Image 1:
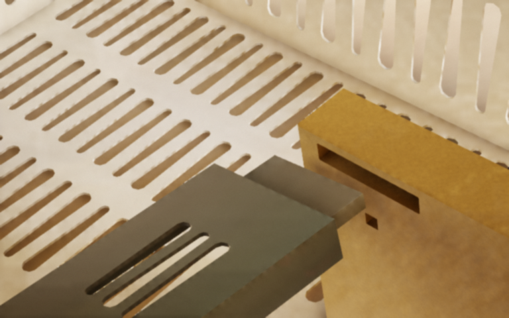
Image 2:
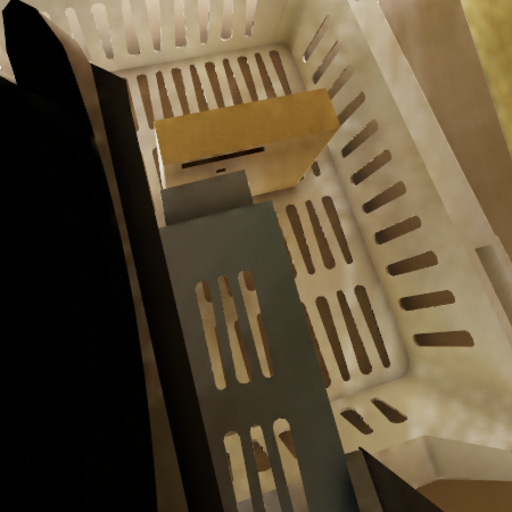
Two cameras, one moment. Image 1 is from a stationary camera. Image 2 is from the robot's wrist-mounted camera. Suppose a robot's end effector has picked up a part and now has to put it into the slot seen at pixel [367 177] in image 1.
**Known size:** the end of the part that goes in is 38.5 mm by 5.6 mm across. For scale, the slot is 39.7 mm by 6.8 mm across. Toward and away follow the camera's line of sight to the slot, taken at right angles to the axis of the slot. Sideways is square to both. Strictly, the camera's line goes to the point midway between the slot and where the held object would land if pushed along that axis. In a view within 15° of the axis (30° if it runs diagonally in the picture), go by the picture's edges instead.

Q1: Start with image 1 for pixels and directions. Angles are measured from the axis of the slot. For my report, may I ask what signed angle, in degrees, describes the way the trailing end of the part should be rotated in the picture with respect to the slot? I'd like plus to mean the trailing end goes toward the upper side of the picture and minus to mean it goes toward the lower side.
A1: -3.2°
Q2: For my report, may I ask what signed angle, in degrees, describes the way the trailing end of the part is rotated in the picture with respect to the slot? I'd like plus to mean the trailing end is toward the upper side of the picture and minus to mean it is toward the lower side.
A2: +3.2°
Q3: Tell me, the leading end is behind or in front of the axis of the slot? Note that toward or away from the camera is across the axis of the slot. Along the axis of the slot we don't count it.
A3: Behind
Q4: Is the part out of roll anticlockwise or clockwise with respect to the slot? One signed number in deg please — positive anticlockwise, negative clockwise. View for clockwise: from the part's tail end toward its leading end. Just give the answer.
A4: 9.2
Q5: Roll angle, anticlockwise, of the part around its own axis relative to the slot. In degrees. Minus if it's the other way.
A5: 9.2
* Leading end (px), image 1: [318, 180]
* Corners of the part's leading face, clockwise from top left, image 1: [274, 154], [363, 193], [366, 208], [277, 169]
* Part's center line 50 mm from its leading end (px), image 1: [192, 270]
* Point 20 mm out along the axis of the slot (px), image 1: [321, 216]
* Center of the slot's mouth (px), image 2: [224, 157]
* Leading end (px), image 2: [203, 181]
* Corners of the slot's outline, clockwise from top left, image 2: [181, 163], [267, 145], [264, 151], [181, 169]
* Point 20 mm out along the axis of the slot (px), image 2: [235, 199]
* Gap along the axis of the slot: 8.5 mm
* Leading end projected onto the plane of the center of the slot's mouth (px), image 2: [198, 163]
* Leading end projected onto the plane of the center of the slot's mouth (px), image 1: [337, 165]
